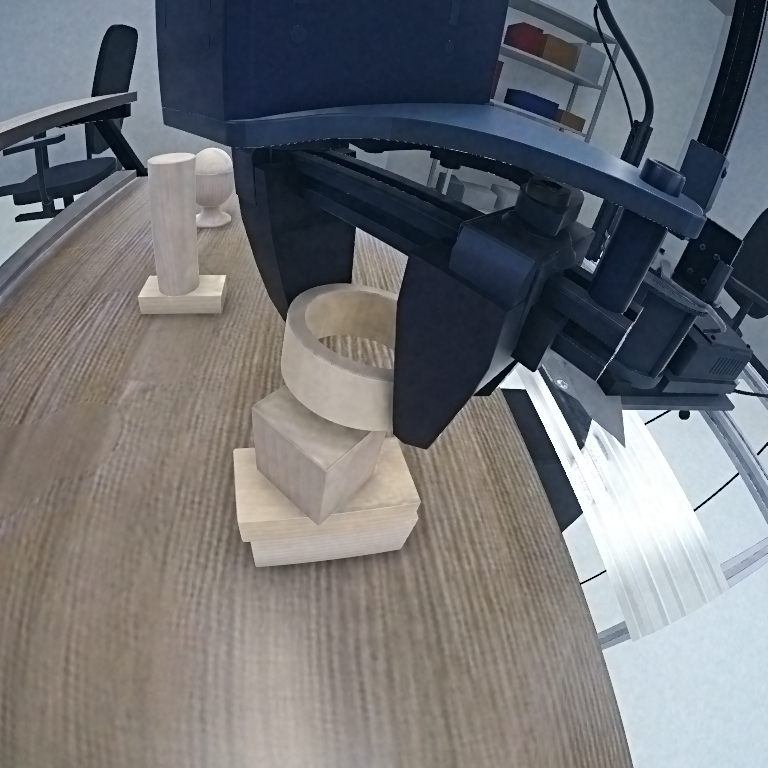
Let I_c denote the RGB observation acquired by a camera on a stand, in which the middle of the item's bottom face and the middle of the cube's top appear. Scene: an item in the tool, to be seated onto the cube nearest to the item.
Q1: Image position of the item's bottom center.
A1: (359, 372)

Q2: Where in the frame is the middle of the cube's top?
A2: (323, 409)

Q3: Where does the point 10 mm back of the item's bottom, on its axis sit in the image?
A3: (368, 341)

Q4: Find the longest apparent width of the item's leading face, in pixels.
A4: 158

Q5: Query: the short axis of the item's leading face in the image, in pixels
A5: 98

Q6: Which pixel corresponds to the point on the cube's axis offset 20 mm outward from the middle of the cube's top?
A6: (330, 353)

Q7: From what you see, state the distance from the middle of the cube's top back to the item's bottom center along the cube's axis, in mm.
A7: 12.2

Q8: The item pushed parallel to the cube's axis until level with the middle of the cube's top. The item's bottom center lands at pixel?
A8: (352, 403)

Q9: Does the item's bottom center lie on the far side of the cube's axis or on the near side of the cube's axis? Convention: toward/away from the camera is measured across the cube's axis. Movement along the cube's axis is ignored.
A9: Far side

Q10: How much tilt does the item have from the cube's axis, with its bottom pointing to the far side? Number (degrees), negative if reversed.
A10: -4
